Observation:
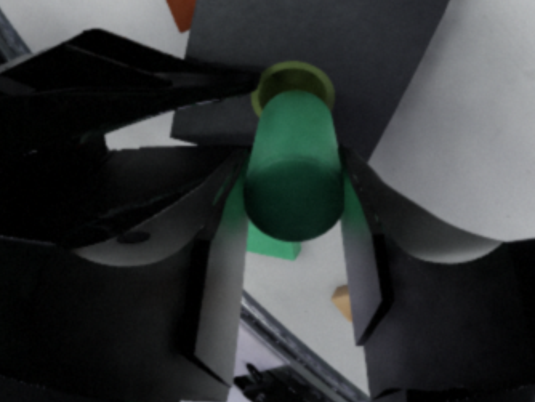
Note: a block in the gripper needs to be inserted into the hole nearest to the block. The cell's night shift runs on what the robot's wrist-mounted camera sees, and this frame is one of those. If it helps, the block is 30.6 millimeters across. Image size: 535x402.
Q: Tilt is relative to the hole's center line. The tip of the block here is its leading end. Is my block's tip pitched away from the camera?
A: Yes.
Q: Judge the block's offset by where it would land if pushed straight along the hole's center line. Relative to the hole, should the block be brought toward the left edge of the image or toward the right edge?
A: It should be brought toward the left edge.
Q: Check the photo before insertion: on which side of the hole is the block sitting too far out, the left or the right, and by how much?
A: The right, 1.5 mm
